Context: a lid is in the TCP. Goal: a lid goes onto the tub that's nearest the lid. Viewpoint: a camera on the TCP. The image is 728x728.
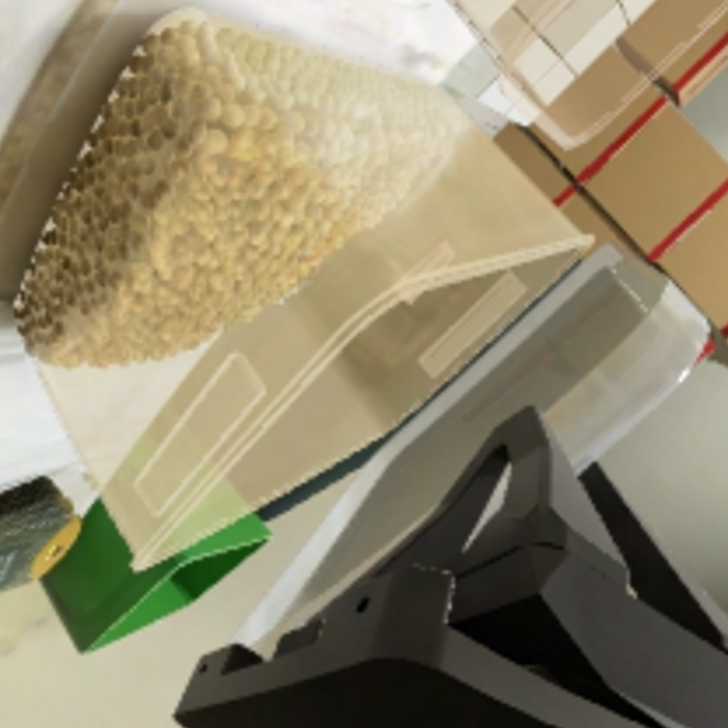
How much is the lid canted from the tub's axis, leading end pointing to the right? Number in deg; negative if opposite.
-5.2
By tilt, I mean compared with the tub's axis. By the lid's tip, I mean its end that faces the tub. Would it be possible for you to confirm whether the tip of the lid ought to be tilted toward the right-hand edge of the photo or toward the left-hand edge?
It ought to be tilted toward the right-hand edge.
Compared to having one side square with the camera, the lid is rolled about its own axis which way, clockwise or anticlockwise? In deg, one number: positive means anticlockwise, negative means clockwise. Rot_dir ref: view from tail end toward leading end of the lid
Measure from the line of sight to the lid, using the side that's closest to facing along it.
19.5
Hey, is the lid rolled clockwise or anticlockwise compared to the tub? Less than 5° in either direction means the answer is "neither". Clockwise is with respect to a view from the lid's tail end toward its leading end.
clockwise
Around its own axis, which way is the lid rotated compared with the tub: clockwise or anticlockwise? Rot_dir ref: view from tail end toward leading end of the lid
clockwise
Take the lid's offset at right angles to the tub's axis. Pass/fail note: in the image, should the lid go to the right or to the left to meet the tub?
To the left
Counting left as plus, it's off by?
-17.7 mm
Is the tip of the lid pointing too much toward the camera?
Yes
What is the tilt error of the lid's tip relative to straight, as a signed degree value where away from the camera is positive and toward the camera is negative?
-9.3°
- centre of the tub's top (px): [392, 393]
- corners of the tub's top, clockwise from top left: [388, 289], [603, 235], [393, 429], [121, 581]
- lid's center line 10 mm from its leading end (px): [468, 428]
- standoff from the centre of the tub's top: 28.7 mm
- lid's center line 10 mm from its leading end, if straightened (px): [467, 429]
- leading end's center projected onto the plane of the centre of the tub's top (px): [415, 367]
